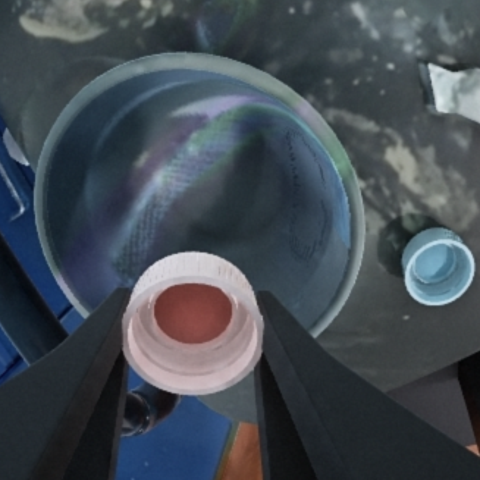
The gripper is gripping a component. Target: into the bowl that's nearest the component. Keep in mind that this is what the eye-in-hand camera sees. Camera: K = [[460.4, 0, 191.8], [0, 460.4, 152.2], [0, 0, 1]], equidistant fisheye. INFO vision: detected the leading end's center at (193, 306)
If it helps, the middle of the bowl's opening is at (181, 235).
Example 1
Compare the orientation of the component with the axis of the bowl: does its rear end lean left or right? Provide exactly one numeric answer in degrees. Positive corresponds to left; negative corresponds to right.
-15
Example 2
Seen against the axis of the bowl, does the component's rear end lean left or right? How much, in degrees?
15° right
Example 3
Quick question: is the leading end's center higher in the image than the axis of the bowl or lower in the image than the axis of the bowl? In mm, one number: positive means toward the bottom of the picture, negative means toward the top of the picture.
+4.8
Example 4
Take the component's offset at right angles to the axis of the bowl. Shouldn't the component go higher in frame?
Yes
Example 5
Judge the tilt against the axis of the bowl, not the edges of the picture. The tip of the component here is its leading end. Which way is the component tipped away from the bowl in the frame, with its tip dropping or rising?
dropping
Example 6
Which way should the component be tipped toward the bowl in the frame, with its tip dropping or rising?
rising
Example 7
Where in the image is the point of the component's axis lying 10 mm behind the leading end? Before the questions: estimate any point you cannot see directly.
(192, 326)
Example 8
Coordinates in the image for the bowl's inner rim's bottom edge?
(182, 366)
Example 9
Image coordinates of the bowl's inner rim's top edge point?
(180, 66)
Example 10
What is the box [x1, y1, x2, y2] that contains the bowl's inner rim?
[41, 66, 350, 368]
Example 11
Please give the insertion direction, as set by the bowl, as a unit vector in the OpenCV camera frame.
[0.28, -0.21, 0.94]
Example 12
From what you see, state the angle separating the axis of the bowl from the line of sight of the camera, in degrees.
29
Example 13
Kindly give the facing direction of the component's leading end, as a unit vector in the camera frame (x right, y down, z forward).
[0.01, -0.16, 0.99]
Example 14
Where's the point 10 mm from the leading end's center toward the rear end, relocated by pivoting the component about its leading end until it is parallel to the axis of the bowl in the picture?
(181, 327)
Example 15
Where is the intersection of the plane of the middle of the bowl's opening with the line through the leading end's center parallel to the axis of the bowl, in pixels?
(221, 254)
